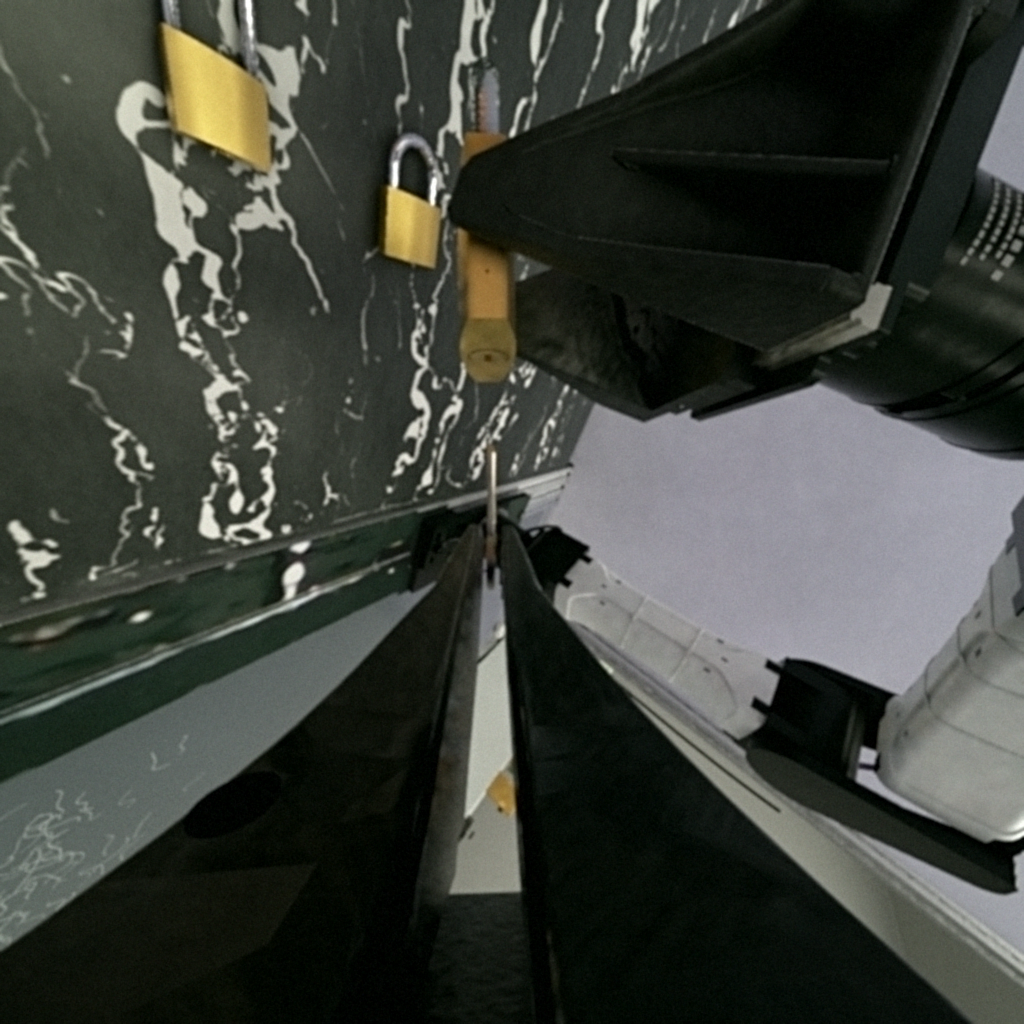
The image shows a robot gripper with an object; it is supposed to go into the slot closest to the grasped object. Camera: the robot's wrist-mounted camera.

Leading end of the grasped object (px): (490, 445)
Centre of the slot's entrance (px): (488, 358)
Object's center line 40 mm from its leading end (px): (491, 582)
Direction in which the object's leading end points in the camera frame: [0.01, -0.99, -0.16]
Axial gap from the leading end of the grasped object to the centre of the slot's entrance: 26.1 mm
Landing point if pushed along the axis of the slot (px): (489, 349)
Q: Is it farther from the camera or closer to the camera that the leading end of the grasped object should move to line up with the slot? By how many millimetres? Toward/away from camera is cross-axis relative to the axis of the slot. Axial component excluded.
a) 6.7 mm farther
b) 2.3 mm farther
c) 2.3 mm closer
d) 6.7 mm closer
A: a
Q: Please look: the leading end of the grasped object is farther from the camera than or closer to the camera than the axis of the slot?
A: Closer
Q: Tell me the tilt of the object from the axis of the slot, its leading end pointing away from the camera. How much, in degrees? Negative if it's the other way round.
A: -4.9
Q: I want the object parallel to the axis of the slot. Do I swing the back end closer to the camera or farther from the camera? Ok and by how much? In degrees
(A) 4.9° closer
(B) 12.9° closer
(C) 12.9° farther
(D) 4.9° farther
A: A
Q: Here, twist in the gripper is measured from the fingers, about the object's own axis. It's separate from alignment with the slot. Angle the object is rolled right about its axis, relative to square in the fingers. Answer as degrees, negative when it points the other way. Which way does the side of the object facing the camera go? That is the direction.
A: -2.6
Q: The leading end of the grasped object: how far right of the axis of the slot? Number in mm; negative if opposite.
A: 0.5
